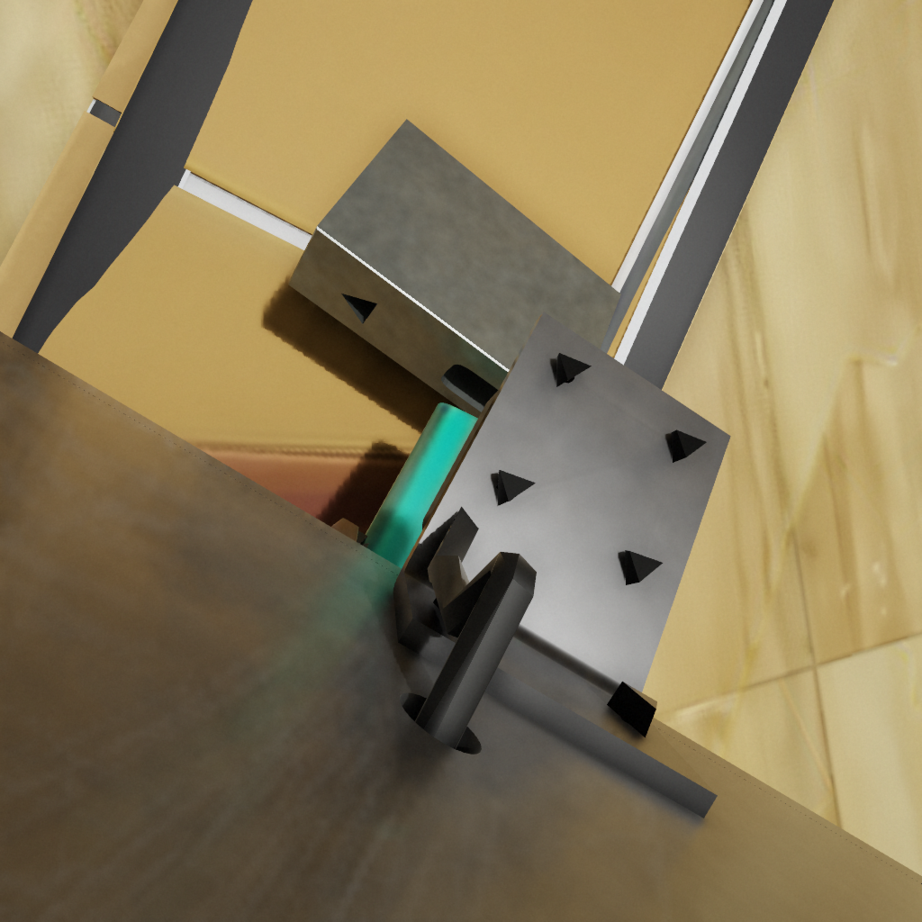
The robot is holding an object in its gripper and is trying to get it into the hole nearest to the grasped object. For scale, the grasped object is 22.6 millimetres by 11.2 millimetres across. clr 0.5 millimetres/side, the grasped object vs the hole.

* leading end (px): (474, 425)
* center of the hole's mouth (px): (481, 395)
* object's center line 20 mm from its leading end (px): (445, 481)
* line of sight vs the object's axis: 53.0°
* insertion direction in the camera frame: [0.37, -0.75, 0.55]
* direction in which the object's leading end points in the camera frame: [0.37, -0.74, 0.56]
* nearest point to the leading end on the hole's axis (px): (468, 420)
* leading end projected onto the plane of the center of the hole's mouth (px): (486, 400)
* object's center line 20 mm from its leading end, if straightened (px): (446, 482)

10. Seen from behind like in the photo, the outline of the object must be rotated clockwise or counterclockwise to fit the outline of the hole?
clockwise

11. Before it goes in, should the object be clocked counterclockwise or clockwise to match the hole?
clockwise

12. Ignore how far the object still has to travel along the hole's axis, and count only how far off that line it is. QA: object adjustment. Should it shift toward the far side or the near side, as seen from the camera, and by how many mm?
Near side, 0.8 mm

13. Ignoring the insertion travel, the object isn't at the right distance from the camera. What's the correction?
Bring it closer to the camera.

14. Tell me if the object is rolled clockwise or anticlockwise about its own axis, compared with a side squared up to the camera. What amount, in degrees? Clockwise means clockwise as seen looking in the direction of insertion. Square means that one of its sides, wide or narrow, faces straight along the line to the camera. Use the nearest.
clockwise, 1.1°
